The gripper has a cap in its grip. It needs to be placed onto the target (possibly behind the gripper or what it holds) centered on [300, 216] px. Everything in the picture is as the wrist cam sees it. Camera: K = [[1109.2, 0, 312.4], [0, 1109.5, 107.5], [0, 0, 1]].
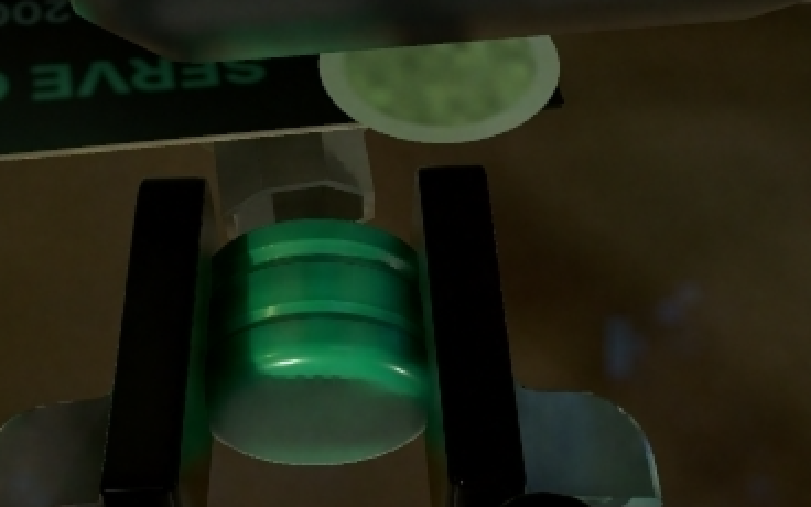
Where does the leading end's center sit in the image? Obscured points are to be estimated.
(315, 282)
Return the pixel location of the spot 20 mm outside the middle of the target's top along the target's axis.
(322, 371)
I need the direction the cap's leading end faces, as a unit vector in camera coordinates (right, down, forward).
[-0.02, -0.75, 0.66]
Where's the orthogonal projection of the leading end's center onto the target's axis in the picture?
(313, 309)
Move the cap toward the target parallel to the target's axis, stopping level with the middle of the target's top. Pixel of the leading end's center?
(300, 184)
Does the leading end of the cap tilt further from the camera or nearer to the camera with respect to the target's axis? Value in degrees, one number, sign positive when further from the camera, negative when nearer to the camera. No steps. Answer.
12.6
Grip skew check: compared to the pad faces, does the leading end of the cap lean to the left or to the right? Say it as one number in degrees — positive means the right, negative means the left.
-0.3
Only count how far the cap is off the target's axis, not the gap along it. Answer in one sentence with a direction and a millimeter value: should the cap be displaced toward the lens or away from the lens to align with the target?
It should be displaced 9.4 mm away from the lens.
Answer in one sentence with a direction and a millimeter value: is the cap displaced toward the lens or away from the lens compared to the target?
It is displaced 9.4 mm toward the lens.
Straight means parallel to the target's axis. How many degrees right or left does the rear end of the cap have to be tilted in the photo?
6.2° right.
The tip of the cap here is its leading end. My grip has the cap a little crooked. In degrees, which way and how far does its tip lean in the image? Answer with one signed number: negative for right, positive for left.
-6.2°
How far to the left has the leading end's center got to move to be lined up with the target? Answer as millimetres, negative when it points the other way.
0.6
